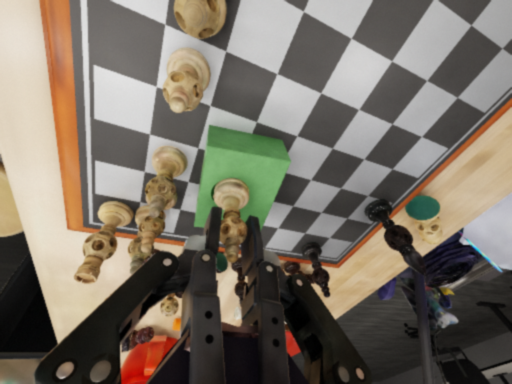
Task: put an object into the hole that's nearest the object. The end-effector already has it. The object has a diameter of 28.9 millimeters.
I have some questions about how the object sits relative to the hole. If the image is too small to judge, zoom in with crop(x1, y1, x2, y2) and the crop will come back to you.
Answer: crop(120, 140, 290, 310)
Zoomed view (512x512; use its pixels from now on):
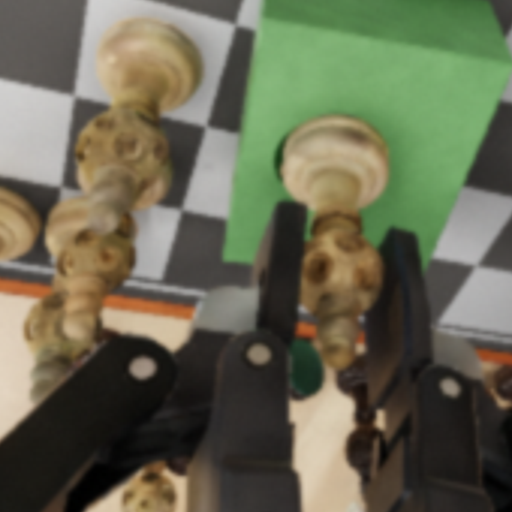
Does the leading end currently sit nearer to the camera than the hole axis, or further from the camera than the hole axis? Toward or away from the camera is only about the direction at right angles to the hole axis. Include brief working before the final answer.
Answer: Leading end at (336,153), hole at (331,162)
Gap along the axis ≈ 0.3 mm
Pushed straight in, it lands at (336,152)
Its miss has a component of 9.8 px nearer to the camera
Scale that way ≈ 2.74 px/mm
Offset = 9.8 / 2.74 = 3.6 mm
=> nearer
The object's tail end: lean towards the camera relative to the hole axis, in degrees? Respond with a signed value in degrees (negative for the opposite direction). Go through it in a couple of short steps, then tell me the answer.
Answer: If it were straight, the object would be seen about 40° from end-on
It's seen about 40° from end-on
Its tail end leans 40 - 40 = 0°
=> 0
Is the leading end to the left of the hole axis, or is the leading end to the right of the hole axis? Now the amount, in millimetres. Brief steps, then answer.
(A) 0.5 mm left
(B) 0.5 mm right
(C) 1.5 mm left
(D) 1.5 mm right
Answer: Leading end at (336,153), hole at (331,162)
Gap along the axis ≈ 0.3 mm
Pushed straight in, it lands at (336,152)
Its miss has a component of 5.4 px to the right
Scale that way ≈ 3.62 px/mm
Offset = 5.4 / 3.62 = 1.5 mm
=> D
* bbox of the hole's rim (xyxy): [273, 117, 387, 203]
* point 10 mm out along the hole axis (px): (332,186)
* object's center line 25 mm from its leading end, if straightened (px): (340,217)
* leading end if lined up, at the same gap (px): (331,163)
